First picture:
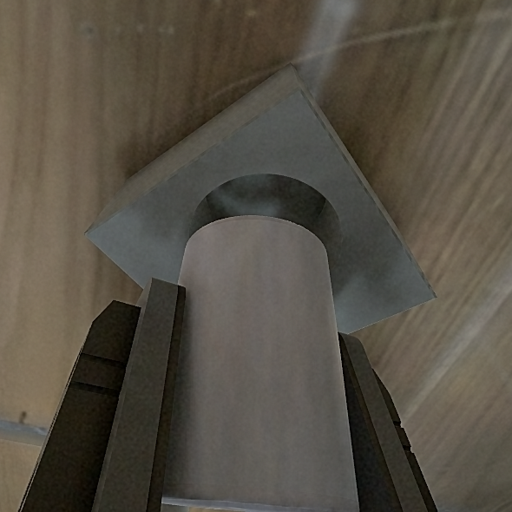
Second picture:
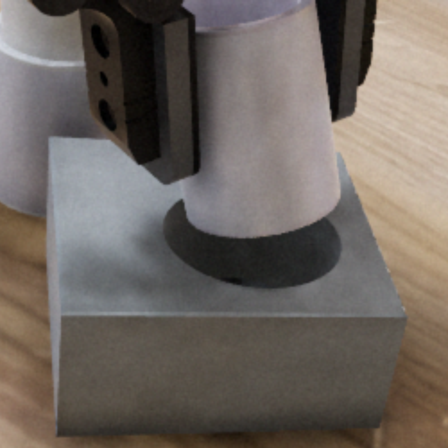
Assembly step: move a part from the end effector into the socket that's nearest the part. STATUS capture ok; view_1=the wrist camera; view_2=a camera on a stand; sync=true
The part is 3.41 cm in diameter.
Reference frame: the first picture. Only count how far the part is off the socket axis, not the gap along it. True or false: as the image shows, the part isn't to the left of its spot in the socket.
False

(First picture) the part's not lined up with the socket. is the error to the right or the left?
to the left

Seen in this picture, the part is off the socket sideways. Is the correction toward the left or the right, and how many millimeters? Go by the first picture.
Toward the right, 2.2 mm

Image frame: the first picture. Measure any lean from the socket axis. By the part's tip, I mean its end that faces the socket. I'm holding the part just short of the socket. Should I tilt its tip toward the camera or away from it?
Away from the camera.
